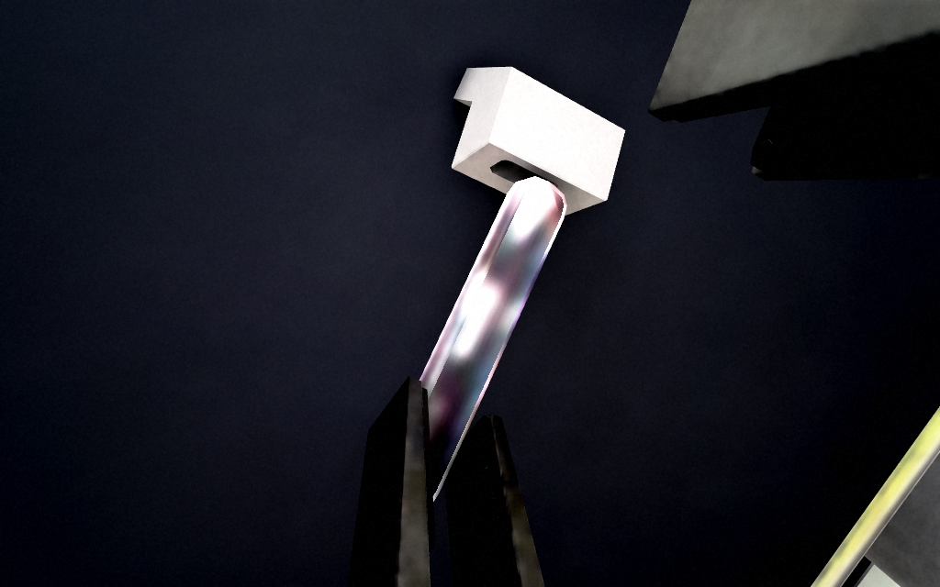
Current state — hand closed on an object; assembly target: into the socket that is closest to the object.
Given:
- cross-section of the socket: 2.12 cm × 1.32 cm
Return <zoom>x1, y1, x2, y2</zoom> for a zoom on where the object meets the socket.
<zoom>400, 100, 700, 400</zoom>
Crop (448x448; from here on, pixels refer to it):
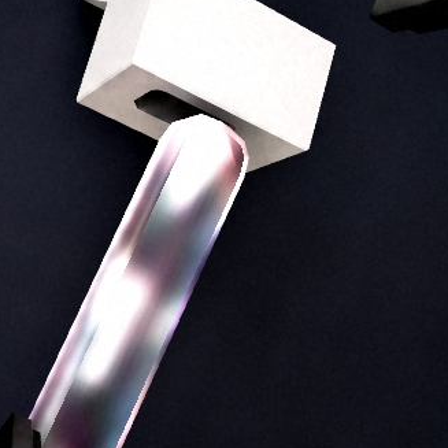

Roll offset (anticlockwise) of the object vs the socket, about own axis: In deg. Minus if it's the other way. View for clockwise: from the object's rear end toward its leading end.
-1

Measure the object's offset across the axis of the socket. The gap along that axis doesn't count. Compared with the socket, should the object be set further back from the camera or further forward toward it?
Further back

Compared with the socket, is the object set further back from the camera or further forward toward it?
Further forward

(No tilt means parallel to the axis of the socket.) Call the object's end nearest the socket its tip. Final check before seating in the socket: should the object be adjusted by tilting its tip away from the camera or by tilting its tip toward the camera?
It should be adjusted by tilting its tip 4° away from the camera.

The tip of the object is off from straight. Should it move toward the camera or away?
away
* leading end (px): (217, 125)
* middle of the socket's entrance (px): (183, 116)
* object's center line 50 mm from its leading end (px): (116, 344)
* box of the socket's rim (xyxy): [133, 90, 234, 140]
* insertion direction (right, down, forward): [0.28, -0.93, 0.22]
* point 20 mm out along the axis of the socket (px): (158, 201)
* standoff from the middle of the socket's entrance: 0.0031 m
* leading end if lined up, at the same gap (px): (180, 129)
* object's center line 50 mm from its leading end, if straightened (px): (152, 355)
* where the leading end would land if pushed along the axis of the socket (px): (221, 112)
